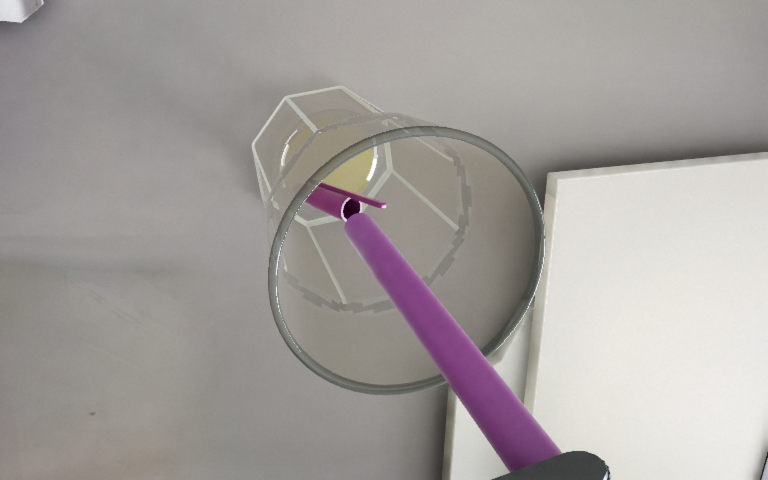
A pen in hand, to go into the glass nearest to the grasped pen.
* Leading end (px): [359, 227]
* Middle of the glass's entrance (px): [414, 271]
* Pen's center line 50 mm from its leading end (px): [425, 314]
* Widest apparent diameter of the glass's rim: 277 px
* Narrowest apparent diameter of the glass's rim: 235 px
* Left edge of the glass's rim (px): [277, 290]
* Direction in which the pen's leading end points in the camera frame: [-0.31, -0.38, 0.87]
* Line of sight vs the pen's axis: 28°
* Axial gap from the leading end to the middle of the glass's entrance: 12.4 mm
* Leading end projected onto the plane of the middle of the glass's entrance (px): [347, 211]

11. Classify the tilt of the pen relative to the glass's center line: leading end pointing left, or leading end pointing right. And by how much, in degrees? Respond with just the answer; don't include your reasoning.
0°

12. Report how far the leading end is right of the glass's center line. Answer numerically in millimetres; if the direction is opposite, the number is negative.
-20.5

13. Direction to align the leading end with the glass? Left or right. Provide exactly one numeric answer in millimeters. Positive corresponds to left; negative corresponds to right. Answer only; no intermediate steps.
-20.5

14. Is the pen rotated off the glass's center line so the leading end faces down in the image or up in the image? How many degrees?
0°

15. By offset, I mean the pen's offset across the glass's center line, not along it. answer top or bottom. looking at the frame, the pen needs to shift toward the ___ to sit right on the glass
bottom

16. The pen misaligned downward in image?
No
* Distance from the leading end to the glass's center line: 29.8 mm
